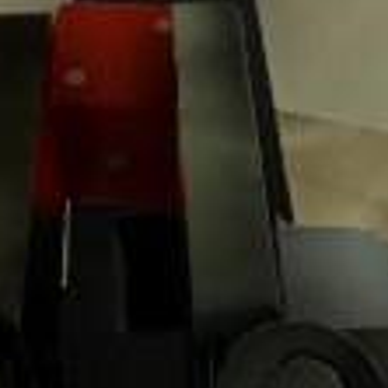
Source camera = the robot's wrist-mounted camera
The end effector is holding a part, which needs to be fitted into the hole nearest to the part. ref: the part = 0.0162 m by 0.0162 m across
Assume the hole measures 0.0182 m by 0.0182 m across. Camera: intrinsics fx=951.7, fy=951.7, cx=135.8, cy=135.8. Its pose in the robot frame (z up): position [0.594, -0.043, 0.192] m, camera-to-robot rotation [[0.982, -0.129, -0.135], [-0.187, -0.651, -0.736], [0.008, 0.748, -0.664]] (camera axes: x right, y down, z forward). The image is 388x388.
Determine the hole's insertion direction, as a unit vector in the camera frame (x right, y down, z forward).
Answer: [0.19, 0.65, 0.74]

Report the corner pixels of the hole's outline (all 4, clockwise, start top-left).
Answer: [112, 219], [242, 201], [257, 317], [113, 334]

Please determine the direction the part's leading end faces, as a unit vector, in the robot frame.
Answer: [-0.15, -0.99, 0.01]

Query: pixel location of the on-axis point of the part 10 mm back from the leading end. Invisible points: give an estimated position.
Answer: [124, 92]

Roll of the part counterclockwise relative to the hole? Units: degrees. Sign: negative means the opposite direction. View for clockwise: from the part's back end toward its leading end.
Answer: -8

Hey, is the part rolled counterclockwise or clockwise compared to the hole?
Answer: clockwise

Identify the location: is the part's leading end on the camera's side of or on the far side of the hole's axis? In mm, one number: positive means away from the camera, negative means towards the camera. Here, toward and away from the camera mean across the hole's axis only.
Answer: 1.9

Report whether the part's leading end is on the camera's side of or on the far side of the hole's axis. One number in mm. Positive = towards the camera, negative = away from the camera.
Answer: -1.9

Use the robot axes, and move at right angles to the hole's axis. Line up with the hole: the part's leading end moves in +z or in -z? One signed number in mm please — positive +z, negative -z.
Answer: 1.4

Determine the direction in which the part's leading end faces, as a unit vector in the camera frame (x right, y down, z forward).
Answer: [0.04, 0.67, 0.74]

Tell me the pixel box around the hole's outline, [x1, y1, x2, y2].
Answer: [112, 201, 257, 334]

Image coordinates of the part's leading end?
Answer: [128, 152]

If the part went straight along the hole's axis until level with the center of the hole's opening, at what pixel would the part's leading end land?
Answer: [160, 259]

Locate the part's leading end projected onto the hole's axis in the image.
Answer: [151, 159]

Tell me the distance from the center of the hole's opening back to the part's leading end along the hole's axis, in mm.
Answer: 22.1

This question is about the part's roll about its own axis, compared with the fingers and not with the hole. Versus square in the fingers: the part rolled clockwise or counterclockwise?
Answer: clockwise

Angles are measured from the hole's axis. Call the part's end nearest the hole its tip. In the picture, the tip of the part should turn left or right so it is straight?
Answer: right

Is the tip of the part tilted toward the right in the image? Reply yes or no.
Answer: no

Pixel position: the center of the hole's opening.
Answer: [180, 265]

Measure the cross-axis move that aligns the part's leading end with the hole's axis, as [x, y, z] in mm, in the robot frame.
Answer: [2.7, 0.0, 1.4]
